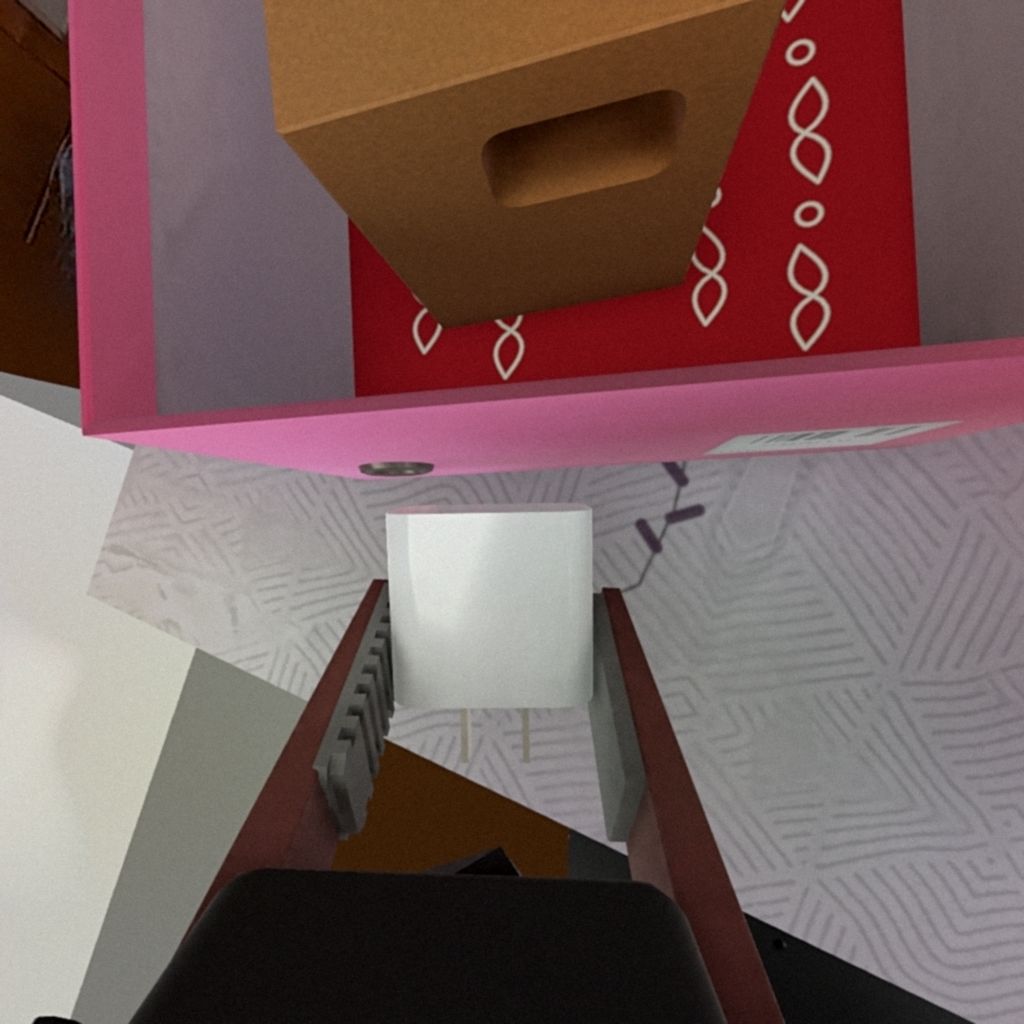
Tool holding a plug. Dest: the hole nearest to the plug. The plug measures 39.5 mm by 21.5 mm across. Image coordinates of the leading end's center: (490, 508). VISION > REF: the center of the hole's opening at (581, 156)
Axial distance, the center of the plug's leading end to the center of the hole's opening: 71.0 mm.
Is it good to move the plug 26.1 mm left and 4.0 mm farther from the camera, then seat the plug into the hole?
Not yet. That move goes the wrong way. Tilt the plug's tail end 5 degrees right and 6 degrees closer to the camera, pivoting on its leading end. Twist it 9 degrees counterclockwise, as seen from its tail end. Shift the plug 26.1 mm right and 4.0 mm farther from the camera. Then slide it straight in.
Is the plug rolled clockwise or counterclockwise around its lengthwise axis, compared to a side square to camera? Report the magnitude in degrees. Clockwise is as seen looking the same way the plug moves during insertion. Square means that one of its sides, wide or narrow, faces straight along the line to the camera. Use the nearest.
4 degrees counterclockwise
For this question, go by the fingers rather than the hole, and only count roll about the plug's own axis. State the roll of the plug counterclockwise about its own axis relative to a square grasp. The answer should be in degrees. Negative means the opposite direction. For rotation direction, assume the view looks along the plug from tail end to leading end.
+1
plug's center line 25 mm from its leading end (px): (493, 628)
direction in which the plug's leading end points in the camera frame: [-0.02, -1.00, -0.09]
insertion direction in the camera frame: [-0.11, -0.99, 0.02]
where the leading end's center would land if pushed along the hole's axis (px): (454, 164)
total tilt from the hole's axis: 8 degrees
